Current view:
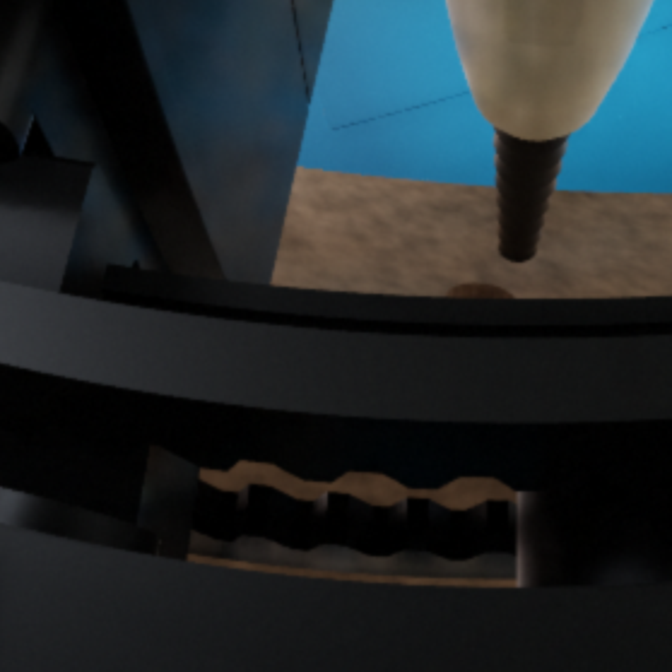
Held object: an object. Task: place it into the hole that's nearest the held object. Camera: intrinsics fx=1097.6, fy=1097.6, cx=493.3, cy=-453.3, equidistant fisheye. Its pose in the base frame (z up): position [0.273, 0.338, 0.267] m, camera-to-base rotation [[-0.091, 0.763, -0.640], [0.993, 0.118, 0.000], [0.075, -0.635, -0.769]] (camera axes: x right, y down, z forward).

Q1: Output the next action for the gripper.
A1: Swing the object's back end 27 deg away from the camera, pivoting on its leading end. Move the object 4.4 mm left and 7.5 mm towards the camera. Then slide it straight in.
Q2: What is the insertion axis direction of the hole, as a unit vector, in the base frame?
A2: [0.83, 0.00, -0.56]
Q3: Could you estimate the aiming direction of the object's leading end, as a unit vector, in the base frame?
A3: [0.48, 0.06, -0.88]
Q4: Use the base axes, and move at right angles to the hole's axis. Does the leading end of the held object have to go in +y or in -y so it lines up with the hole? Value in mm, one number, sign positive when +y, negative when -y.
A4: -5.0
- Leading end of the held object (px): (517, 246)
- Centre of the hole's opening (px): (481, 301)
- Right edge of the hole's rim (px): (518, 306)
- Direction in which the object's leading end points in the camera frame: [-0.05, 0.93, 0.37]
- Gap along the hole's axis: 7.1 mm
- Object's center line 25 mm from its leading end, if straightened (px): (538, 112)
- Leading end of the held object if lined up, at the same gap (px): (486, 266)
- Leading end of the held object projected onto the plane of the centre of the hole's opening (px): (512, 281)
